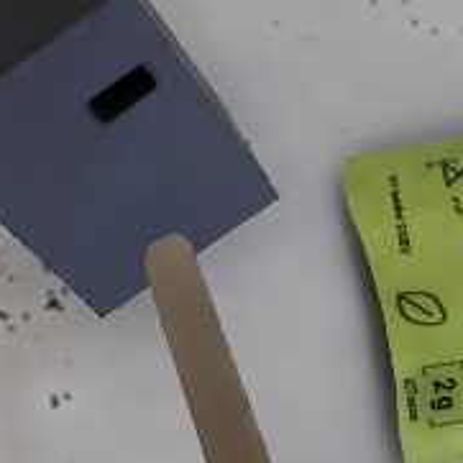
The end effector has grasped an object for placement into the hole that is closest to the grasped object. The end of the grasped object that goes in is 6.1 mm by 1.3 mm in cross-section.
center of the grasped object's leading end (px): [162, 241]
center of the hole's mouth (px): [123, 95]
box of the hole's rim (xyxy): [89, 65, 155, 122]
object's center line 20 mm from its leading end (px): [212, 389]
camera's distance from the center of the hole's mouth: 13.5 cm
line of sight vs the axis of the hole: 31°
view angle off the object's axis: 50°
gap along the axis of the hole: 0.0327 m
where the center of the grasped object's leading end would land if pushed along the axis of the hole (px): [103, 100]
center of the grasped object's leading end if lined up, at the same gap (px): [186, 233]

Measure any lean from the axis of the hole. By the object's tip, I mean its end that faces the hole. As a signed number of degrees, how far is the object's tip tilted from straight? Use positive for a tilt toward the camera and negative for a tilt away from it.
+10°

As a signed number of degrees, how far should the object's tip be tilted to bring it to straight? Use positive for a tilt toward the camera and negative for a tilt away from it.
-10°

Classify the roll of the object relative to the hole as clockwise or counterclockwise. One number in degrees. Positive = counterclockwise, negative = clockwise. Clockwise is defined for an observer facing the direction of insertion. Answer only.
0

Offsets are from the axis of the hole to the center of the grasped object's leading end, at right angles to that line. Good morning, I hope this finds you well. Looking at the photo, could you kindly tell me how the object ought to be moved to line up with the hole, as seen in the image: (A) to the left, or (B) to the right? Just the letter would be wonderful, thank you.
B

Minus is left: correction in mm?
2.8 mm
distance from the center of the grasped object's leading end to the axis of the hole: 0.0028 m
